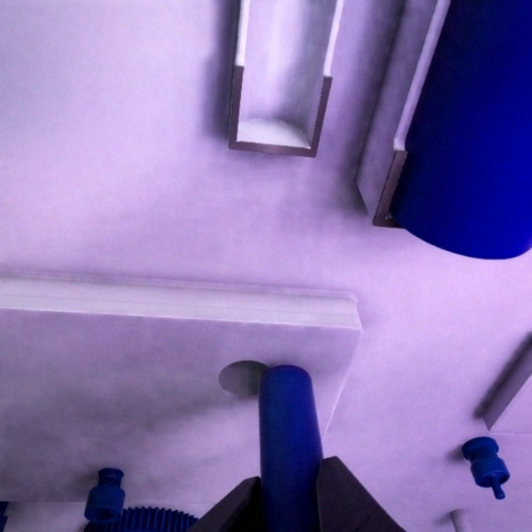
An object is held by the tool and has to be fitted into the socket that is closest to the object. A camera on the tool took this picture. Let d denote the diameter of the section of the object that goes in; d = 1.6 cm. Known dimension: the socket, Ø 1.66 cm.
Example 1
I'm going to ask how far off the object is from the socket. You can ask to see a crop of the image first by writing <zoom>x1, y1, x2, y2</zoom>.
<zoom>130, 242, 420, 532</zoom>
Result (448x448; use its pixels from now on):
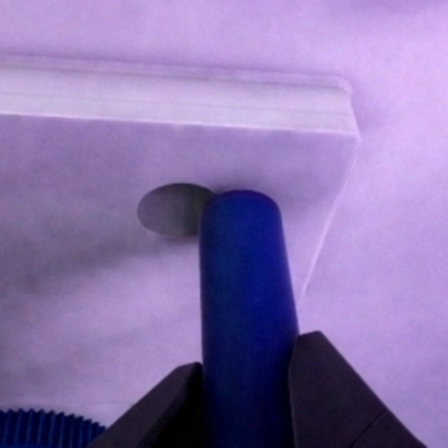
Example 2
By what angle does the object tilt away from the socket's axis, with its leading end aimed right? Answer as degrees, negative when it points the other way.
0.7
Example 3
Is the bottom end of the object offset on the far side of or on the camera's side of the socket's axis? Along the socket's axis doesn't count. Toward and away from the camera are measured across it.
camera's side
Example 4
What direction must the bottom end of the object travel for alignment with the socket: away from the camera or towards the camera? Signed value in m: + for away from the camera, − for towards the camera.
0.0010
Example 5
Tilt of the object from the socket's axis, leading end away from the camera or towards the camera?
away
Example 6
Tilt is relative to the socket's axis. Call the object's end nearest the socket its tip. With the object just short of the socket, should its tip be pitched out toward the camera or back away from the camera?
Out toward the camera
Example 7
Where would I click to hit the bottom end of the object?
(239, 217)
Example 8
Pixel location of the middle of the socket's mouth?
(180, 212)
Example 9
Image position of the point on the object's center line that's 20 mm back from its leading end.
(247, 306)
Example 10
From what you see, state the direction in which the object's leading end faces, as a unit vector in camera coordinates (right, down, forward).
[-0.03, -0.54, 0.84]
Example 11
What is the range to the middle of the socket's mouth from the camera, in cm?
14.9 cm
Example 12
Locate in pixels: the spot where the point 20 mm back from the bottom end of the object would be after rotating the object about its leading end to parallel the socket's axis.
(249, 313)
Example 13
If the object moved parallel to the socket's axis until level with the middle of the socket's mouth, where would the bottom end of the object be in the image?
(238, 205)
